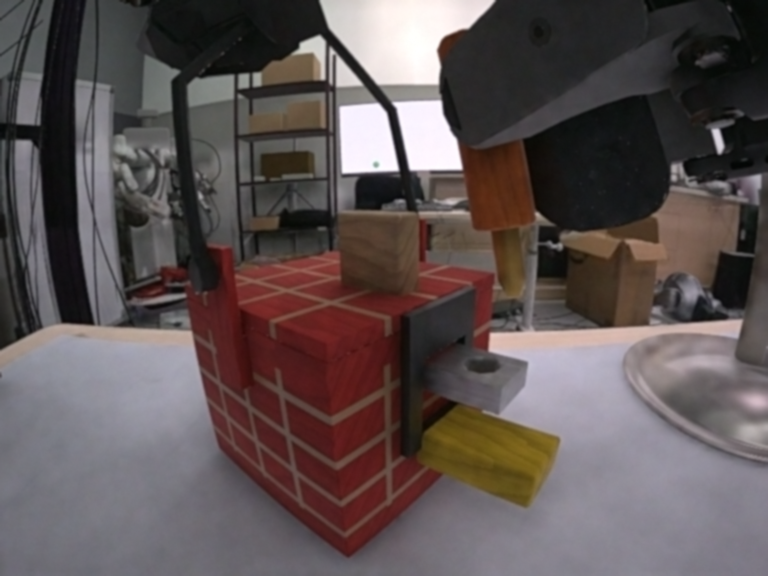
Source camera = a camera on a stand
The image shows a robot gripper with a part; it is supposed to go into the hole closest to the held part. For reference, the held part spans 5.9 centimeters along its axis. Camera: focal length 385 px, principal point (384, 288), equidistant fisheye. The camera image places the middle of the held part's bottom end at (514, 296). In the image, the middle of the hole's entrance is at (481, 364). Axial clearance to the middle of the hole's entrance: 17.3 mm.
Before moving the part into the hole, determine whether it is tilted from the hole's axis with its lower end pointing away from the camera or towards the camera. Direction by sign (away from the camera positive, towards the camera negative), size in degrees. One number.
-4
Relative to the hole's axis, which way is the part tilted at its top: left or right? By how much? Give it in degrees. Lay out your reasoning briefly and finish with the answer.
Lower end at (514, 296)
30 mm back along its center line: (493, 159)
If it were straight, that would be at (518, 156)
The difference has a component of 25.7 px left
At about 4.69 px/mm, that's 25.7 / 4.69 = 5.5 mm
Its top leans asin(5.5 / 30) = 11° that way, so its lower end points right
Answer: 11° left
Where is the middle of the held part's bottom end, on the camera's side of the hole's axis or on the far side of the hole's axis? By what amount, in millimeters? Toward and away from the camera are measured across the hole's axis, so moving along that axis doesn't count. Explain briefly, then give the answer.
Lower end at (514, 296), hole at (481, 364)
Gap along the axis ≈ 17.3 mm
Pushed straight in, it lands at (507, 367)
Its miss has a component of 0.8 px towards the camera
Scale that way ≈ 1.88 px/mm
Offset = 0.8 / 1.88 = 0.4 mm
Answer: 0.4 mm to the camera's side
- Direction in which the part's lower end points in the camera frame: [0.17, 0.98, 0.14]
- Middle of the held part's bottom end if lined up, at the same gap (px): (486, 294)
